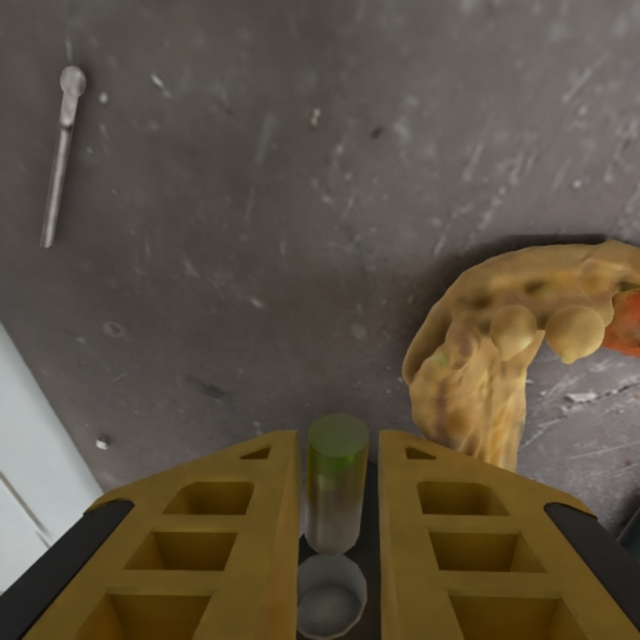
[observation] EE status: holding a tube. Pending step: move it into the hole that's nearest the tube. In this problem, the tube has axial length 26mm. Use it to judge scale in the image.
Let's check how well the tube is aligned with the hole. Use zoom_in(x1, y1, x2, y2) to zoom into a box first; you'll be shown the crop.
zoom_in(190, 310, 520, 640)
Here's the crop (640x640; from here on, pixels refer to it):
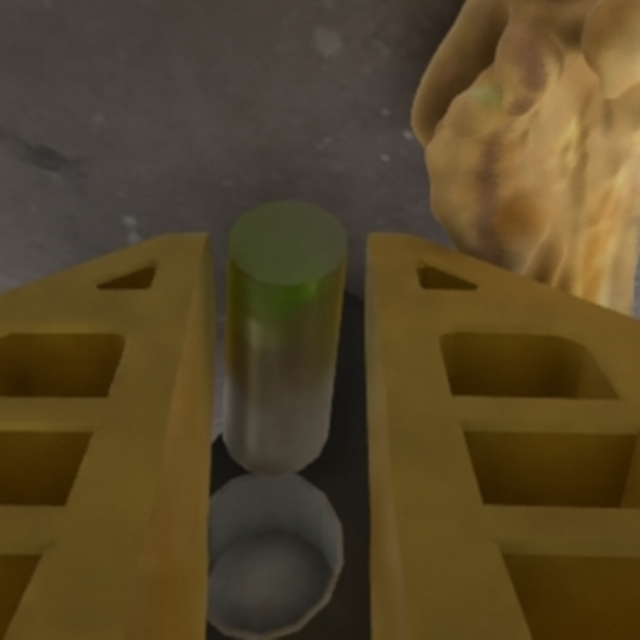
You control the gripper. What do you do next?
Swing the tube's tail end 6 degrees left and 6 degrees to the near side, pivoting on its leading end. Shift the tube 2.7 mm left and 7.2 mm to the near side. Then guide it straight in.
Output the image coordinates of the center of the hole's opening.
(263, 549)
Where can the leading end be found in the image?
(275, 427)
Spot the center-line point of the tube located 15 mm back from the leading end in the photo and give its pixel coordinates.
(281, 327)
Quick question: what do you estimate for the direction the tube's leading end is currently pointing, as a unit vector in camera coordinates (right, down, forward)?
[-0.03, 0.87, 0.49]
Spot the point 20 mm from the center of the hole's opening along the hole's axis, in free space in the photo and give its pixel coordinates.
(250, 447)
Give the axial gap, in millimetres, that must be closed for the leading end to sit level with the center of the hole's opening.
11.1 mm
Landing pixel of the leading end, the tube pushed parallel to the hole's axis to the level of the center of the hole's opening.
(280, 482)
